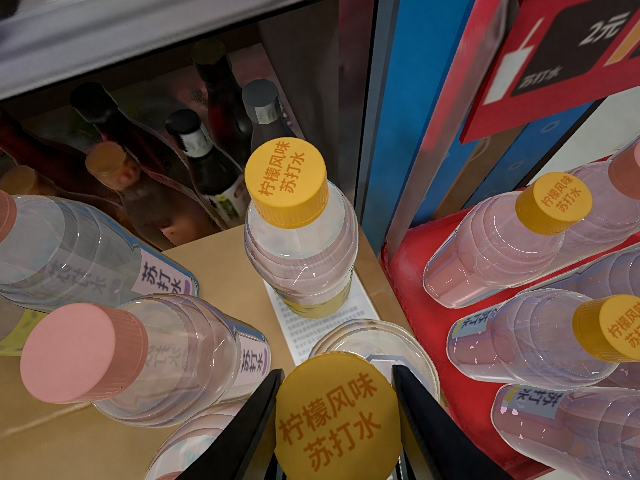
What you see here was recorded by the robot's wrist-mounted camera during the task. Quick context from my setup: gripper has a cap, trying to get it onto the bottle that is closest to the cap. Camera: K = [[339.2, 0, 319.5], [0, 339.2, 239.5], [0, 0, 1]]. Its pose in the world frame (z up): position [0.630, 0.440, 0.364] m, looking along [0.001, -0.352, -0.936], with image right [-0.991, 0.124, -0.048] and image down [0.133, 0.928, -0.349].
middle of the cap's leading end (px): (337, 411)
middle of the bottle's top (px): (388, 399)
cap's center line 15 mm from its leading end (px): (336, 420)
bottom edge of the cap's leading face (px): (338, 478)
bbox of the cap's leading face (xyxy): [280, 350, 394, 478]
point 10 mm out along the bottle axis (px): (393, 402)
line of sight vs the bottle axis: 9°
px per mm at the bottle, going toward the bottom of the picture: 3.8
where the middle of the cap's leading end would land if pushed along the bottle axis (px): (337, 408)
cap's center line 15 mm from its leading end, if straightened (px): (337, 419)
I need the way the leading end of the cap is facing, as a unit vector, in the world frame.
[-0.01, -0.02, -1.00]
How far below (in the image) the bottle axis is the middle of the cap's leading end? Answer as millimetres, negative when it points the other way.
+3
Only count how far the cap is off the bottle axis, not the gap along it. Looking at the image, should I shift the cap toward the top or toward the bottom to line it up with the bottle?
Shift it toward the top of the image.
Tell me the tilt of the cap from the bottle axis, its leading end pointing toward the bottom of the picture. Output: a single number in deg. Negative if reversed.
-1
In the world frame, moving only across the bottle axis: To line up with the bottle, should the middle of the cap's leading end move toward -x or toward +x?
-x
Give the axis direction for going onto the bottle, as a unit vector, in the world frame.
[0.00, 0.00, -1.00]
